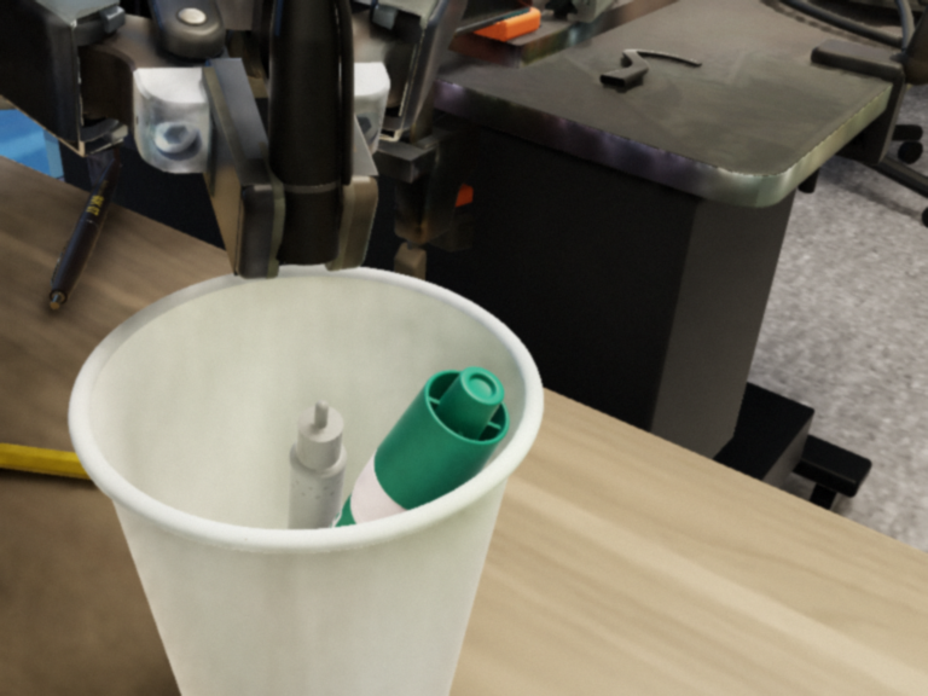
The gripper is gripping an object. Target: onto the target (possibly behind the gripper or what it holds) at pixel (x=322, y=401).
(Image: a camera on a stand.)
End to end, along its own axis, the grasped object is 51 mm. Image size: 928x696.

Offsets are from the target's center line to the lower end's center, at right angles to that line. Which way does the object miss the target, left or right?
left
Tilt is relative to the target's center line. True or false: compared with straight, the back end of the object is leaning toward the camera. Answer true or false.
false
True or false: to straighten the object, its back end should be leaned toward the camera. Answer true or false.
true
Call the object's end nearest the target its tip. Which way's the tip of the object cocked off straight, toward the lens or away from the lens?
Toward
